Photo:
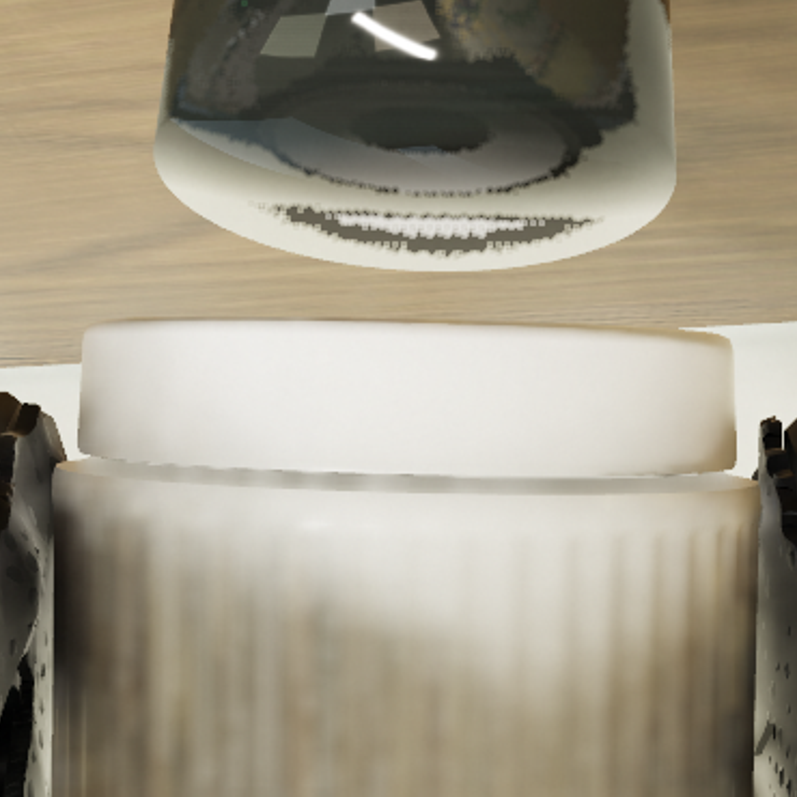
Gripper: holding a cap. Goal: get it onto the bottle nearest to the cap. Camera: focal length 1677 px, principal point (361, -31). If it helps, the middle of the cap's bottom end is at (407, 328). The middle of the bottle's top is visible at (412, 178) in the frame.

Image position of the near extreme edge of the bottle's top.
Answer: (418, 55)
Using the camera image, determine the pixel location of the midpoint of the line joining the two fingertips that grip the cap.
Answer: (407, 446)
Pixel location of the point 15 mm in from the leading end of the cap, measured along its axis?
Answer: (401, 683)
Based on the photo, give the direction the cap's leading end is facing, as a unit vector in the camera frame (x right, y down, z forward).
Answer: [0.02, -0.97, 0.24]
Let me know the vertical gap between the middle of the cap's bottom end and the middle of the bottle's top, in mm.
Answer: 6.6 mm
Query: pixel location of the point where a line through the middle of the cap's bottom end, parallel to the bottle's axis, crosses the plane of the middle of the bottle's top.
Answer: (413, 194)
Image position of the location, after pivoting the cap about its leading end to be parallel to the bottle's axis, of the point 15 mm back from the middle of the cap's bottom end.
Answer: (389, 684)
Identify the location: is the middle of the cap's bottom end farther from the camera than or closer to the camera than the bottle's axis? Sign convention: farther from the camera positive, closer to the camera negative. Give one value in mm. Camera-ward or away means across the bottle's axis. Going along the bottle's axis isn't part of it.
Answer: 1.8
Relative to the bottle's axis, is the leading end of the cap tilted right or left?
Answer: Left
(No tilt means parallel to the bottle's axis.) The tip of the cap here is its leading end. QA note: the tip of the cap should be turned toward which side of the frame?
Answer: Right
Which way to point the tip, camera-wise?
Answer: Away from the camera.
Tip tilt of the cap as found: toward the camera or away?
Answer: As found, the tip is tilted 17.0° toward the camera.
